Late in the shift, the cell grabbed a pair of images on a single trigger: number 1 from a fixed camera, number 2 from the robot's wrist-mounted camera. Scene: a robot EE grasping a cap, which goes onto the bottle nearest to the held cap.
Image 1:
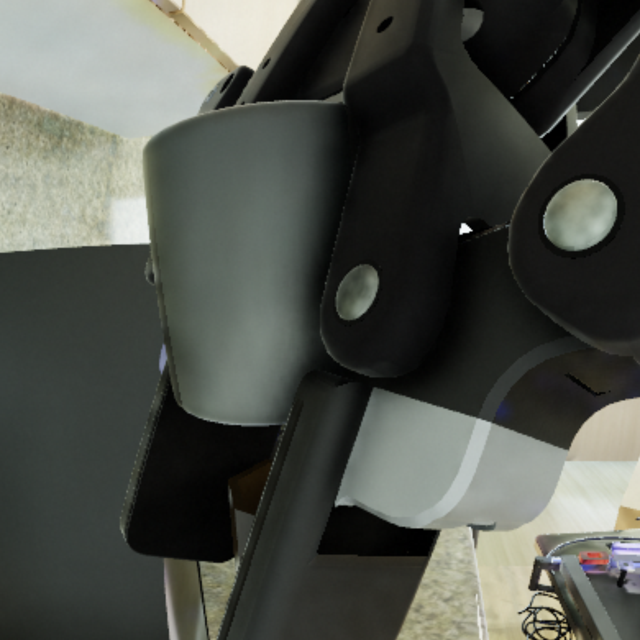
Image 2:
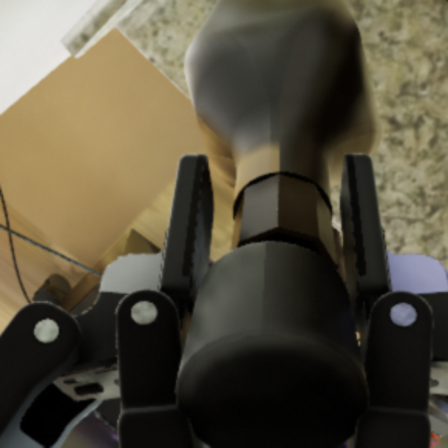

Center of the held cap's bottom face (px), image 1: (291, 384)
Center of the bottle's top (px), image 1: (310, 486)
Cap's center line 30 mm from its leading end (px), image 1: (266, 154)
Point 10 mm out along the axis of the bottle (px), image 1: (310, 423)
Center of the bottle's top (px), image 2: (282, 271)
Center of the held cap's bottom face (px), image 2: (273, 303)
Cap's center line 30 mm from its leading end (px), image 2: (272, 397)
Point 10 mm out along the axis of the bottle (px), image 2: (282, 298)
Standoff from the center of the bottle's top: 16.4 mm
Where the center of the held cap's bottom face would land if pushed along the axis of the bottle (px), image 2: (274, 257)
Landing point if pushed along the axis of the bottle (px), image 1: (293, 497)
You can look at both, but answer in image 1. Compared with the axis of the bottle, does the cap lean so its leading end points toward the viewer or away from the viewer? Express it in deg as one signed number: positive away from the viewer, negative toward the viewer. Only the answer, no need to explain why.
4
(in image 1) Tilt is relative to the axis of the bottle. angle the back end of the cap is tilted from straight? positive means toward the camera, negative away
+4°
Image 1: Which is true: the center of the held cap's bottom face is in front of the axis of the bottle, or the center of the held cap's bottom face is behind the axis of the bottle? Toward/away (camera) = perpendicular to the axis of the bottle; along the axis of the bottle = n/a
In front
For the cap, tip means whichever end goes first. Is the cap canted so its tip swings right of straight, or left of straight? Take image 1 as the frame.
Right
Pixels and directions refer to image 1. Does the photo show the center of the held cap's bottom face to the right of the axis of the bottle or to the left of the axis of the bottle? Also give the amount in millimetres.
Left, 2.5 mm
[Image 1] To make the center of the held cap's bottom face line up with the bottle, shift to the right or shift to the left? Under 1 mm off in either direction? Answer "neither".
Right
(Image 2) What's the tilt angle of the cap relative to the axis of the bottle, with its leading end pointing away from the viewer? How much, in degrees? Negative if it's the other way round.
8
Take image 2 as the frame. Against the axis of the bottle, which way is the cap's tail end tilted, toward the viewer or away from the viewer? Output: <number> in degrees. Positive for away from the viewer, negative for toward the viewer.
-8
